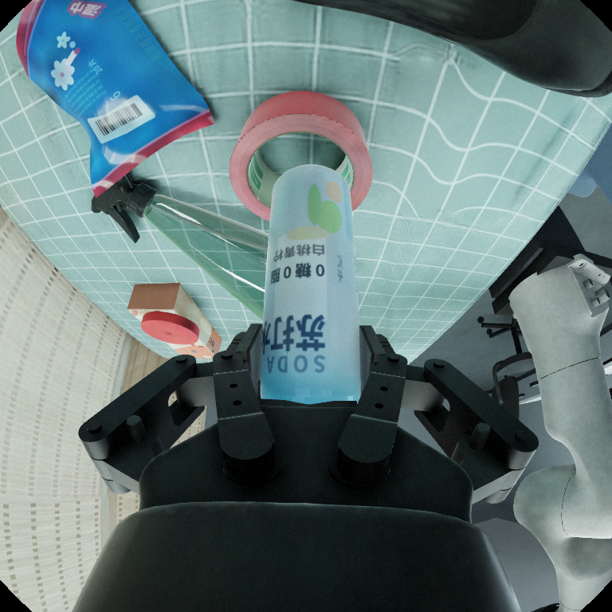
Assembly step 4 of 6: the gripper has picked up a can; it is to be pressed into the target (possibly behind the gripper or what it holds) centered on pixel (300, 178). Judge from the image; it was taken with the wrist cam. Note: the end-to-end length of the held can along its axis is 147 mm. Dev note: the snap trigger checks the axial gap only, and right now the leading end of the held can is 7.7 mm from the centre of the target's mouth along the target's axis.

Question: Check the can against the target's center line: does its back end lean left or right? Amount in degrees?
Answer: Right, 1.1°

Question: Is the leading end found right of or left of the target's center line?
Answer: Right

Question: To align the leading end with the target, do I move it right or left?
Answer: Left

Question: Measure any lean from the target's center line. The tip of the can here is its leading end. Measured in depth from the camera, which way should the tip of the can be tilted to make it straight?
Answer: Away from the camera
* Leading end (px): [311, 185]
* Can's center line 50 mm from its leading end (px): [311, 248]
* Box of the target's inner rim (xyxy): [248, 133, 353, 216]
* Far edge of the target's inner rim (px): [299, 216]
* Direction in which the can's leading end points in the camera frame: [0.01, -0.96, 0.29]
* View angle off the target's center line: 35.9°
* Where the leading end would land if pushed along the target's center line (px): [311, 179]
